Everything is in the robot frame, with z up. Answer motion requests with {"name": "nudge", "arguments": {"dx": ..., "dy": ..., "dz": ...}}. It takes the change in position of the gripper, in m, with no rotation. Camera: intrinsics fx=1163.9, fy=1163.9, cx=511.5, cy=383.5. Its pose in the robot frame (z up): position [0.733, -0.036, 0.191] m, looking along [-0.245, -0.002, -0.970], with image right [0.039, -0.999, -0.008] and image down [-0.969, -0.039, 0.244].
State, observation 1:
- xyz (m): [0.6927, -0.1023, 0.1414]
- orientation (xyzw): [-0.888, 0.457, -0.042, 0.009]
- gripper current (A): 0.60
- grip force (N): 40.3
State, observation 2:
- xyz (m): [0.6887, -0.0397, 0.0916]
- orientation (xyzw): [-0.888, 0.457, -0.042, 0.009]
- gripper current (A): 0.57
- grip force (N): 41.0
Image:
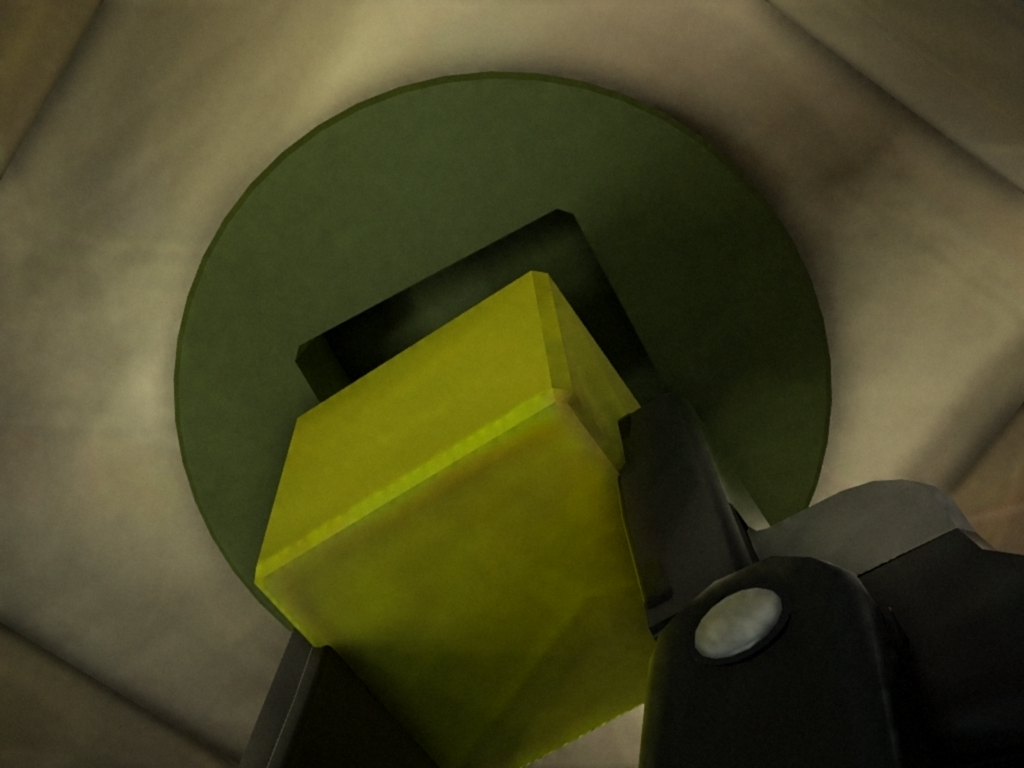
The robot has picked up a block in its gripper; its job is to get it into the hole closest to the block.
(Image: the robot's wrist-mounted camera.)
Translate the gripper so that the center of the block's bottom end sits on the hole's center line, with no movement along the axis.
{"name": "nudge", "arguments": {"dx": 0.0016, "dy": -0.0003, "dz": 0.0000}}

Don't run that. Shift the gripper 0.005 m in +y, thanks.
{"name": "nudge", "arguments": {"dx": 0.0000, "dy": 0.0050, "dz": 0.0000}}
